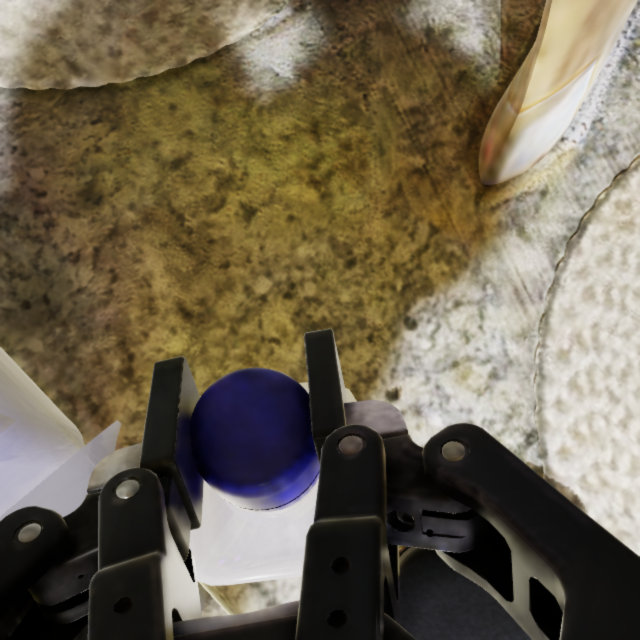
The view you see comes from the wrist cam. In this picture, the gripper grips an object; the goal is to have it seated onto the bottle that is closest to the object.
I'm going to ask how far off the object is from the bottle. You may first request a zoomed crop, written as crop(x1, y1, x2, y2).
crop(180, 350, 390, 560)
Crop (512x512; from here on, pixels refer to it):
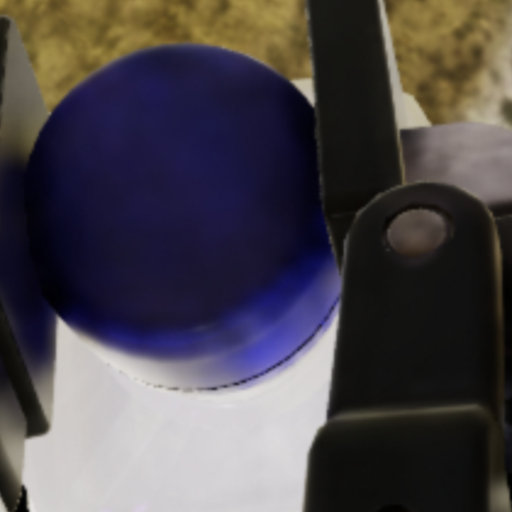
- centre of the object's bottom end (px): [208, 240]
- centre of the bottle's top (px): [221, 262]
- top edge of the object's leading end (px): [214, 94]
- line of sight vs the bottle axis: 6°
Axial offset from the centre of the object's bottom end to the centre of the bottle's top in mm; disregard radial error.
Unclear from nearly end-on: roughly 0 to 10 mm. A side view would settle it.
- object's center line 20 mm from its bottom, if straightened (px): [204, 215]
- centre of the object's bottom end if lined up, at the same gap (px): [220, 257]
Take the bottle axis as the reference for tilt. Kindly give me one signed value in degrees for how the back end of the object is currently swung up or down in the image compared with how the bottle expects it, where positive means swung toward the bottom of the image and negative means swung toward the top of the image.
-7°
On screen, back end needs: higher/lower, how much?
Lower, 7°
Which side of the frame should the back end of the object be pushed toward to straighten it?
Right
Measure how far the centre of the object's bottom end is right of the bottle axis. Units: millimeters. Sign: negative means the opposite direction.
-1.3
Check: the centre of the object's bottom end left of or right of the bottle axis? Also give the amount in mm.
left, 1.3 mm
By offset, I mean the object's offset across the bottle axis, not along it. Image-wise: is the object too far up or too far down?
Too far up
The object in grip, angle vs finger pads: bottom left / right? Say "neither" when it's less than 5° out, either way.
neither
